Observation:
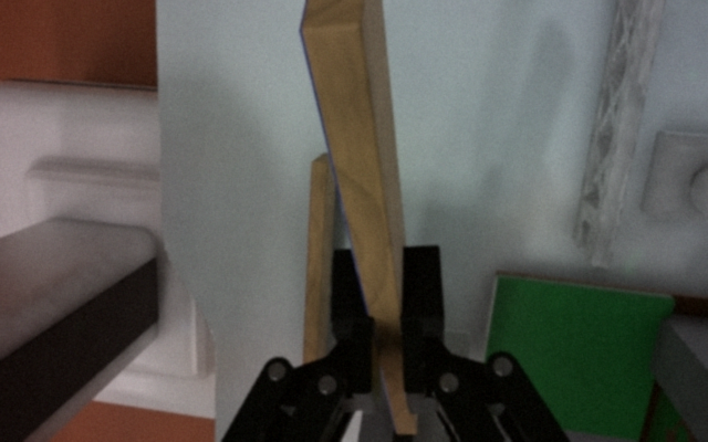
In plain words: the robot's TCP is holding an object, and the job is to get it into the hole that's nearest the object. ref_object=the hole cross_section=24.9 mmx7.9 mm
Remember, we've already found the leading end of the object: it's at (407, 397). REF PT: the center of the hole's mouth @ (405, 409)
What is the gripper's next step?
Swing the object's rear end 5° to the right and 5° further from the camera, pivoting on its leading end. Twist it 5° clockwise, as seen from its rear end. Then guide it straight in.
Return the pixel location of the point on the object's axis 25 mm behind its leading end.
(402, 368)
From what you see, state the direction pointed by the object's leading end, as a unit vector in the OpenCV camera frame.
[0.13, 0.59, 0.80]
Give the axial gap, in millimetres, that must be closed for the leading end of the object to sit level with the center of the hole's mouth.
10.2 mm
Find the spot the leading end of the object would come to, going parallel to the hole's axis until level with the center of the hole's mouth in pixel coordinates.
(405, 409)
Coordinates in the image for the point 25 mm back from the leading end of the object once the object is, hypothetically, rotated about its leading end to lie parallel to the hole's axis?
(411, 362)
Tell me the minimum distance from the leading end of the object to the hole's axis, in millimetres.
0.2 mm
